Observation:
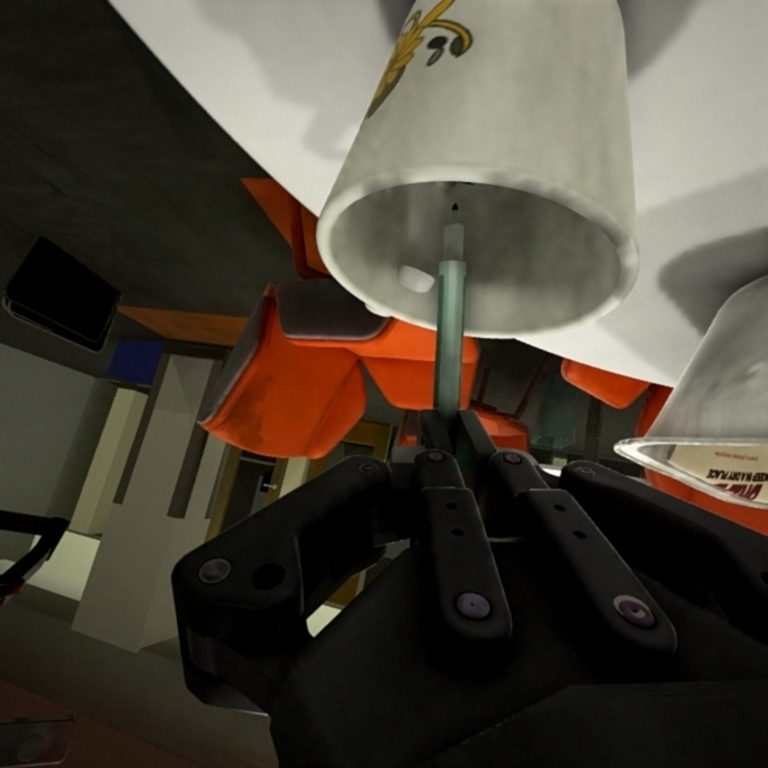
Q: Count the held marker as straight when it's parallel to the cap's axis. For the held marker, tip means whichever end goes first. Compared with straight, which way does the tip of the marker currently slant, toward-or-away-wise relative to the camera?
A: Away from the camera
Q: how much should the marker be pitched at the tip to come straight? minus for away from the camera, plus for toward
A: +14°
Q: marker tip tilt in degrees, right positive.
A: -13
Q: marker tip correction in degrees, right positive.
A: 13
